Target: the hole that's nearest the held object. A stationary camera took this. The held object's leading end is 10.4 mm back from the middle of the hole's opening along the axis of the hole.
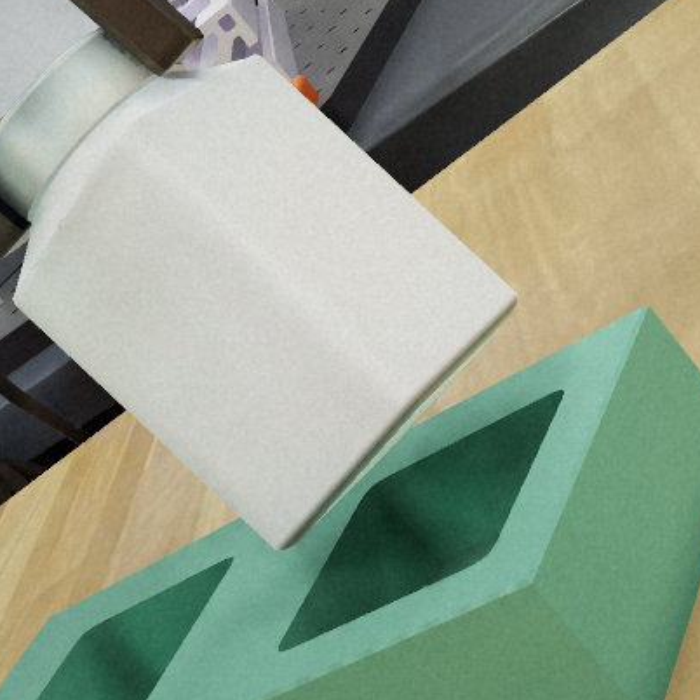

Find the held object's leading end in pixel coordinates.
(406, 427)
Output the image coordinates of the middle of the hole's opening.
(422, 518)
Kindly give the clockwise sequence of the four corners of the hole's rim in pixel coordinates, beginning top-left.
(368, 486), (569, 383), (489, 558), (271, 657)
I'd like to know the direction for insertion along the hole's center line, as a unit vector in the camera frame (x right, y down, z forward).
[0.61, 0.74, 0.27]
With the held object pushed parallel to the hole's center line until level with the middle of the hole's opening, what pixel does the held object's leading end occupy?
(453, 483)
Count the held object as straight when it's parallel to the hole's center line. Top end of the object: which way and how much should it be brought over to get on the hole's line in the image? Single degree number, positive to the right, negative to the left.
7°
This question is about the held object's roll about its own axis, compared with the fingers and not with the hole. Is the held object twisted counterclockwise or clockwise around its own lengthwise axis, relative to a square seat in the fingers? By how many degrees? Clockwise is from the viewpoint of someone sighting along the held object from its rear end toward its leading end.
28° clockwise
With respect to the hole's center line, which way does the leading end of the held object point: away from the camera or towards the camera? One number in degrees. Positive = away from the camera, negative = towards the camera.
-18
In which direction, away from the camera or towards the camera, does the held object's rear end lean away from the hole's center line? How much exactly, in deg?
18° away
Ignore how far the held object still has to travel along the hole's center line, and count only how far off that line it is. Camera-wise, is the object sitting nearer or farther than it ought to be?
farther
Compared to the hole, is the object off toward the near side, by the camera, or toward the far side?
Toward the far side, 2.8 mm.
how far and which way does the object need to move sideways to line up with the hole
6.2 mm left
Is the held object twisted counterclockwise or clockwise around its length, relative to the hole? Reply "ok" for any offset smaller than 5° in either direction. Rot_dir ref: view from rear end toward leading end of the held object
ok
